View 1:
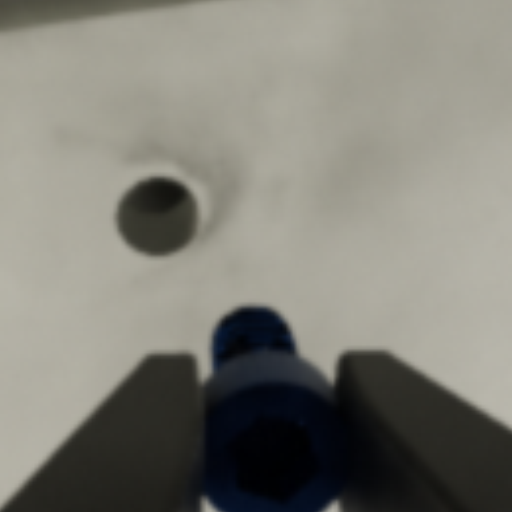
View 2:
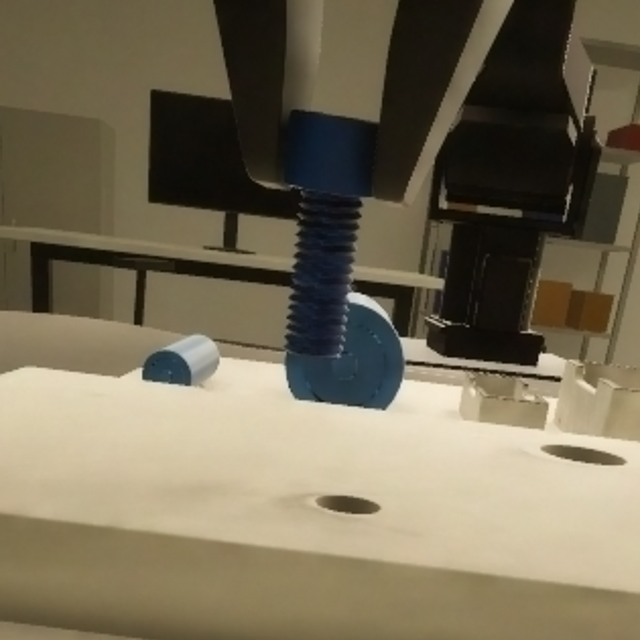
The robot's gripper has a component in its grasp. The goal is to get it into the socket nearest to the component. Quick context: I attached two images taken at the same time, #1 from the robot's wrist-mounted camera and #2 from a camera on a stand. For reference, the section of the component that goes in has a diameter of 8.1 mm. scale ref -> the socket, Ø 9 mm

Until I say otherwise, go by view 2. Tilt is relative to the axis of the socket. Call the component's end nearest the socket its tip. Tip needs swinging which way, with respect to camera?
Toward the camera.
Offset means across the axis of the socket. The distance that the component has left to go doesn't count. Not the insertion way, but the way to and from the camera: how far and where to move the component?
8 mm closer to the camera
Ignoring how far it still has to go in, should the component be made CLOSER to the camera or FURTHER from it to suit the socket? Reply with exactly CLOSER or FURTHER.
CLOSER
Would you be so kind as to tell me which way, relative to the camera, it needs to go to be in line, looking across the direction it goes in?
Toward the camera
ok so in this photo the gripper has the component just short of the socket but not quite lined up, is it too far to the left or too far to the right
too far to the left
